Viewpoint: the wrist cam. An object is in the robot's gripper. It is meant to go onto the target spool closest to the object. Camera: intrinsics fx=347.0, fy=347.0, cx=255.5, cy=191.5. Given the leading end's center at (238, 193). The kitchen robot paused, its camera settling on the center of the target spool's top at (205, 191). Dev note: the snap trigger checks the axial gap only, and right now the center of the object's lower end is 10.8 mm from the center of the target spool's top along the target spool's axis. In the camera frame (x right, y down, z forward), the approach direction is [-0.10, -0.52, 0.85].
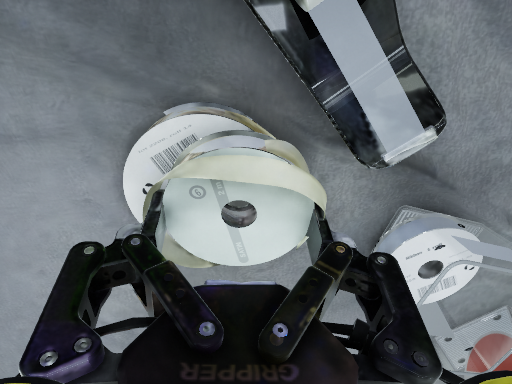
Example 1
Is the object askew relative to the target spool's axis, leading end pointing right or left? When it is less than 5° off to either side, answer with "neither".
neither

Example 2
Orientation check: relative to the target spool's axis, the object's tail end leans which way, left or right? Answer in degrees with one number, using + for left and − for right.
3

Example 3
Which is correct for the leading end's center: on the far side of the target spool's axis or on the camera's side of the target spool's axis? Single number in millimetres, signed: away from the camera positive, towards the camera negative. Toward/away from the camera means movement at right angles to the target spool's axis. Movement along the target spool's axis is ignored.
-4.7

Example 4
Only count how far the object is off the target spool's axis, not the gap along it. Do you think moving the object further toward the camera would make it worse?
Yes

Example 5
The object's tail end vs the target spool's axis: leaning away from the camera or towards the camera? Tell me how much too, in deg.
4° away

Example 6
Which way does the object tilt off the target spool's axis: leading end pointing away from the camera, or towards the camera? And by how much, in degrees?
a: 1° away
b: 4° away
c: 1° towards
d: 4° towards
d

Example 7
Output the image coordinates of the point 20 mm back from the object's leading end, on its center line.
(238, 214)

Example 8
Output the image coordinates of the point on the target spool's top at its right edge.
(284, 189)

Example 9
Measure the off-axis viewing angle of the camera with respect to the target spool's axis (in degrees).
32

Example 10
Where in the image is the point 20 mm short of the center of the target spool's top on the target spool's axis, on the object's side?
(204, 209)

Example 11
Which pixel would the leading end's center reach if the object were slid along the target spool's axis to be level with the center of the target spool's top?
(237, 184)
